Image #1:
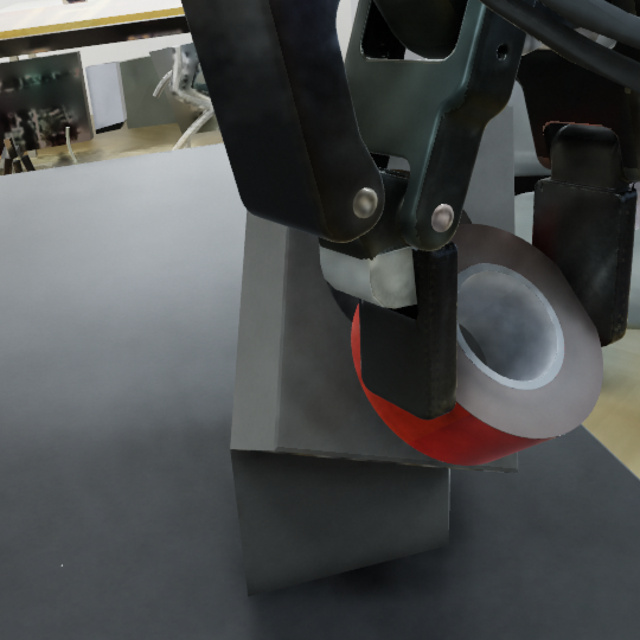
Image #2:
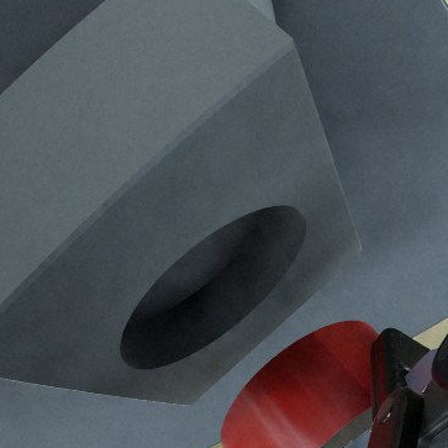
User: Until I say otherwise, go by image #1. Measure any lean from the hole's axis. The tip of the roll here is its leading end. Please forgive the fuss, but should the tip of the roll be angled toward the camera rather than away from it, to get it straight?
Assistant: No
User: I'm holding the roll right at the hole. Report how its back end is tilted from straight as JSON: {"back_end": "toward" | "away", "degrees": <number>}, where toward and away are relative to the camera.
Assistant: {"back_end": "away", "degrees": 6}
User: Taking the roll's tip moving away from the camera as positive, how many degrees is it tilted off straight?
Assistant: -6°
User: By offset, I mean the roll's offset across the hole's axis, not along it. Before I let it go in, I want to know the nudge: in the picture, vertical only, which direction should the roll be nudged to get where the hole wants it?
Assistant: Up
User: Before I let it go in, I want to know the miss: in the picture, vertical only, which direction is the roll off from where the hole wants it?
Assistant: Down
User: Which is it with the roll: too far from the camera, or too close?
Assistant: Too close to the camera, 14.8 mm.
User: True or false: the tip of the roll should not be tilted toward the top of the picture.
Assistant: False
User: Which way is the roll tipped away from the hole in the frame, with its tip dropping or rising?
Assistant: dropping
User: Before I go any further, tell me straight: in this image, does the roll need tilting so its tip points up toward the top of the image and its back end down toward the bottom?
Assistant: Yes
